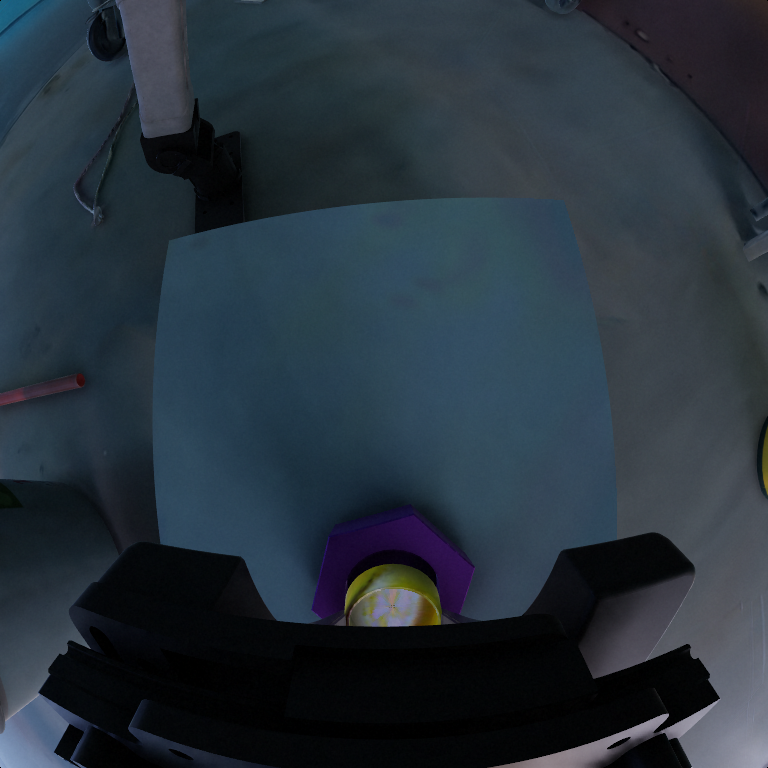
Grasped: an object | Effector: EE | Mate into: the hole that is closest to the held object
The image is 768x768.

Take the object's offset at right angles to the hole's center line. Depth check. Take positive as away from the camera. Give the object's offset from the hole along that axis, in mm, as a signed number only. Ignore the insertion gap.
+3
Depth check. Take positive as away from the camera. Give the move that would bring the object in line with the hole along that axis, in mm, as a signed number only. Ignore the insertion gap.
-3
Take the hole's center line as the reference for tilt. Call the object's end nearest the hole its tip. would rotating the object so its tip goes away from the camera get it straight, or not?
yes
